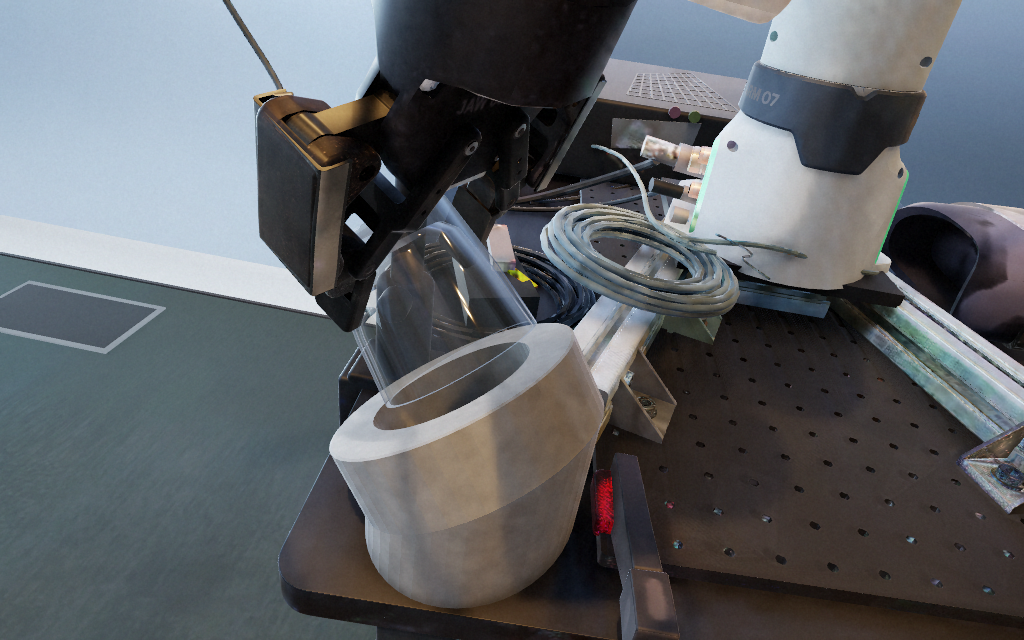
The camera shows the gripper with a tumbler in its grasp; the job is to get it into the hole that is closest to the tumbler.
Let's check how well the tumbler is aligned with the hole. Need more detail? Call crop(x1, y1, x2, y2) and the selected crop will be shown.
crop(290, 170, 630, 510)
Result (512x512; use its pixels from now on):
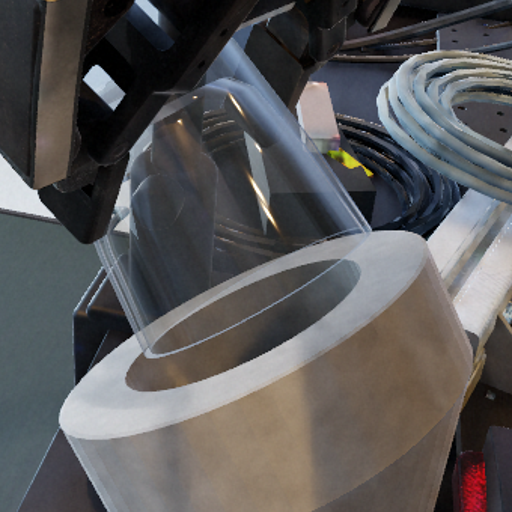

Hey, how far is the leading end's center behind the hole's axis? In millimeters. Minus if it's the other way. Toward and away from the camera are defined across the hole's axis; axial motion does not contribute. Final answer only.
-10.5

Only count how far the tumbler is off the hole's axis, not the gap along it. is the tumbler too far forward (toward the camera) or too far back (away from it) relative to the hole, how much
too far forward, 10.5 mm

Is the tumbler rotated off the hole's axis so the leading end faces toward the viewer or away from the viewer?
toward

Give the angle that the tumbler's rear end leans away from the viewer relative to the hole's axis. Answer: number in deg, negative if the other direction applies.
6
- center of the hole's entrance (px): (243, 320)
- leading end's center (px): (258, 289)
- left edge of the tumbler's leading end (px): (144, 353)
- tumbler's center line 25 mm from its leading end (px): (217, 216)
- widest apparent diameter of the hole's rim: 261 px
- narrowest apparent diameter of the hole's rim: 69 px
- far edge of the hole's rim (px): (231, 292)
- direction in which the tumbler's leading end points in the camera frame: [0.48, 0.87, 0.12]
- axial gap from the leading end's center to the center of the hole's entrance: 9.5 mm
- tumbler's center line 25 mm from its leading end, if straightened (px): (222, 214)
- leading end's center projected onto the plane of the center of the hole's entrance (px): (271, 316)
